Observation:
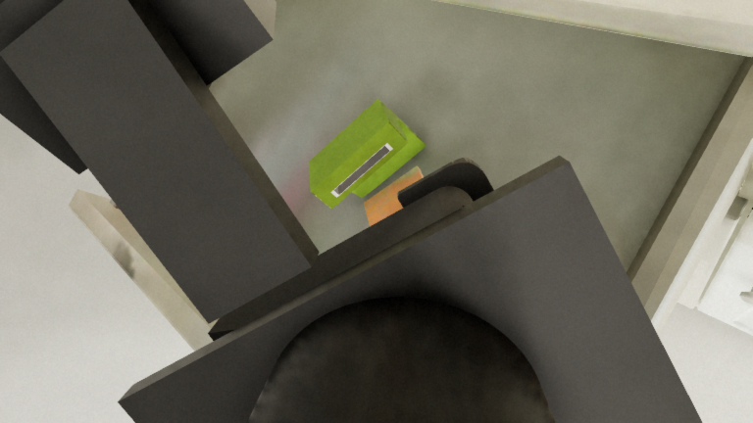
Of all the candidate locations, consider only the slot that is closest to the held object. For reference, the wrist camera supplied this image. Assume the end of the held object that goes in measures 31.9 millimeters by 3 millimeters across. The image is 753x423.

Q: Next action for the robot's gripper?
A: Tilt the held object's back end 10.2° toward the camera, pivoting on its leading end. Turn it 2.6° counterclockwise, as seen from its back end. Shift the held object 11.2 mm left and 11.0 mm toward the camera. Then push it straight in.
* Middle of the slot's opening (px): [361, 170]
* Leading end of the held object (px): [391, 186]
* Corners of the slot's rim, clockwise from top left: [333, 190], [384, 145], [390, 150], [339, 195]
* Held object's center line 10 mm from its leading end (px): [395, 199]
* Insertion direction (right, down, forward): [-0.15, -0.53, 0.84]
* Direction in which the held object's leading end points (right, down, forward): [-0.19, -0.66, 0.73]
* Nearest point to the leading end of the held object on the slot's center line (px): [362, 174]
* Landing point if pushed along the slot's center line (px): [390, 182]
